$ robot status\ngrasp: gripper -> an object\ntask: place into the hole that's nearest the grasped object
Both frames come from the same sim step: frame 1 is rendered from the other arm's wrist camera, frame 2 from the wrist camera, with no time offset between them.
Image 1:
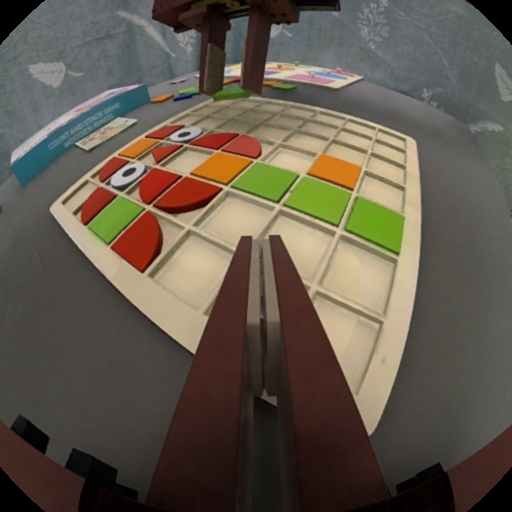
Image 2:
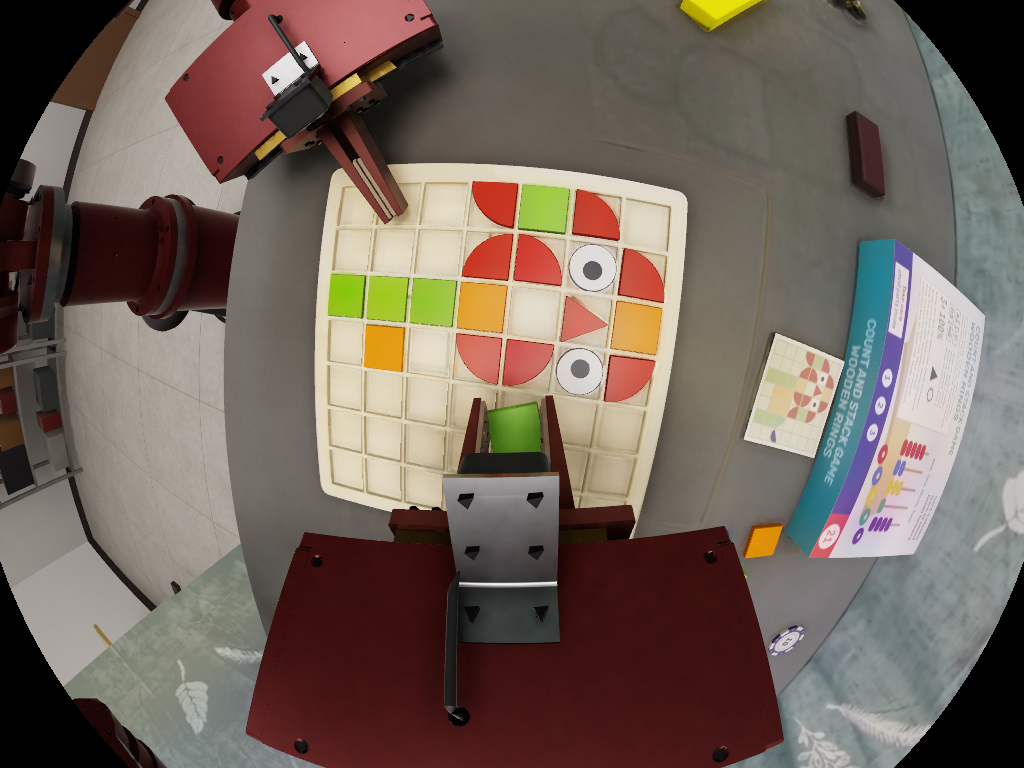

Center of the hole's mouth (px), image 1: (238, 124)
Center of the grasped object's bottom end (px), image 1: (236, 95)
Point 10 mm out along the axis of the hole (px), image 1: (237, 113)
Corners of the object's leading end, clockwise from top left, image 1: (213, 101), (225, 92), (257, 90), (248, 97)
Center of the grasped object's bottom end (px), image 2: (516, 430)
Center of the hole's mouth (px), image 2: (521, 417)
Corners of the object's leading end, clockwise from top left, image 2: (485, 410), (537, 401), (546, 450), (496, 458)
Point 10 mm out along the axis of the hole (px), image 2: (519, 422)
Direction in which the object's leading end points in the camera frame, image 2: [0.04, -0.19, 0.98]
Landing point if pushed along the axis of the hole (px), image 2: (520, 417)
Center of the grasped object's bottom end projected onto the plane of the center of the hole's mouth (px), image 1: (238, 124)

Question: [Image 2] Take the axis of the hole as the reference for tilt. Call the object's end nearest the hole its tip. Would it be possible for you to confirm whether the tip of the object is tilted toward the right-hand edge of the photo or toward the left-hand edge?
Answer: It is tilted toward the left-hand edge.

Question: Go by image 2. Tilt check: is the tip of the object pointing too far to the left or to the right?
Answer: left

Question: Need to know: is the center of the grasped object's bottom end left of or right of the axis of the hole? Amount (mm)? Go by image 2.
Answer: 0.0 mm

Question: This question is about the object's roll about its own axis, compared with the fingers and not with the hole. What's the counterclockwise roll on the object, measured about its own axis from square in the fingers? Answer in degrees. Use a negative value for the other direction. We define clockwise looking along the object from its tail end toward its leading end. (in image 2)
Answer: 9

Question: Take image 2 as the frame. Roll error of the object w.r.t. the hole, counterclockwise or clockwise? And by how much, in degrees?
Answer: Counterclockwise, 18°

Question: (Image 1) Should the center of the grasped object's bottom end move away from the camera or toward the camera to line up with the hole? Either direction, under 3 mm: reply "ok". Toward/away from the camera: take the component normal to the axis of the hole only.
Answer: ok

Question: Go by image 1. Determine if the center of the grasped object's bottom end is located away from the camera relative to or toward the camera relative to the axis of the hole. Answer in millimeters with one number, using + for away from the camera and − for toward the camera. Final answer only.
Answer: 0.0
